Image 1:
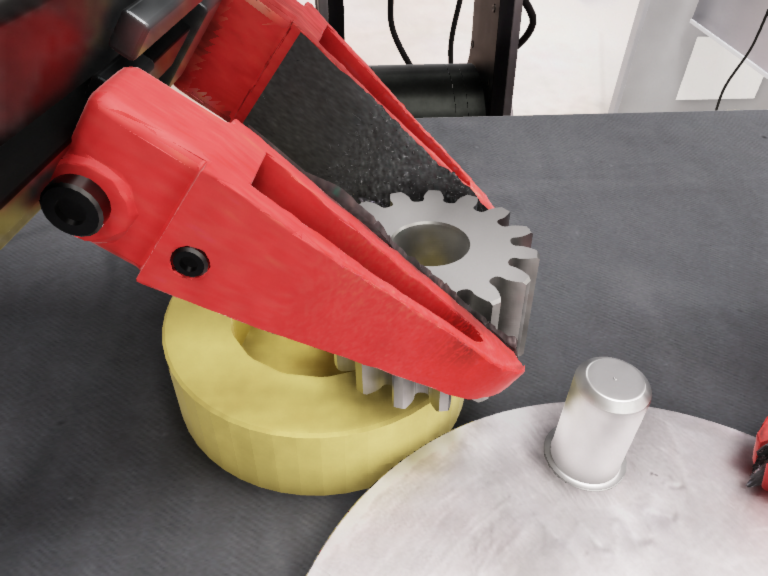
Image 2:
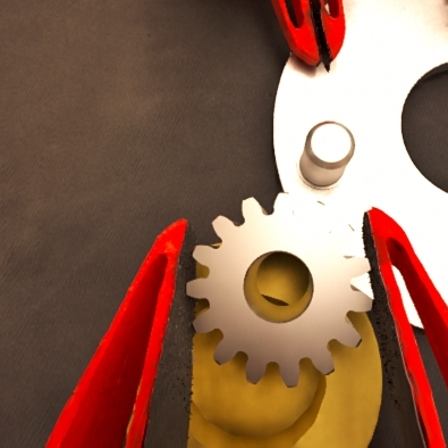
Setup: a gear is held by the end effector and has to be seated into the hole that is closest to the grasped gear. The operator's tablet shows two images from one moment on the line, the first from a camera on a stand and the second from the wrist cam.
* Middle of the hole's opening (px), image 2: [248, 373]
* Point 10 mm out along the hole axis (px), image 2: [245, 383]
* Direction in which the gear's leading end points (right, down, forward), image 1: [0.01, 0.79, 0.62]
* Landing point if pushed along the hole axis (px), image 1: [425, 349]
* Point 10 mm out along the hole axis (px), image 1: [319, 276]
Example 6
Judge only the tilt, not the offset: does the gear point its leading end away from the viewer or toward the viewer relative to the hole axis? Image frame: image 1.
Toward
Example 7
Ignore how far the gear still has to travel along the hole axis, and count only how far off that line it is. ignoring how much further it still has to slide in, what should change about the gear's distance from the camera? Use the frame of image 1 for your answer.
make it farther
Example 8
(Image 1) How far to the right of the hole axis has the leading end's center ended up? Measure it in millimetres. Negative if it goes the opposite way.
+24.2
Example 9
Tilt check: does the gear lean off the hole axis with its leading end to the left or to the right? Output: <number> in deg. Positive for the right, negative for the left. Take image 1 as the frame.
+2
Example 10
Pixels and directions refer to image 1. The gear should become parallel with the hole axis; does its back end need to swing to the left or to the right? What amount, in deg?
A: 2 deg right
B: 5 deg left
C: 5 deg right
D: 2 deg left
A
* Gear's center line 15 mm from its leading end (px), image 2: [280, 282]
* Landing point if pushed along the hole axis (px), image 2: [282, 277]
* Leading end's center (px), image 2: [282, 278]
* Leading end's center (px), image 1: [426, 339]
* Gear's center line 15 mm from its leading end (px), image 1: [428, 285]
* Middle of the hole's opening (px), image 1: [321, 308]
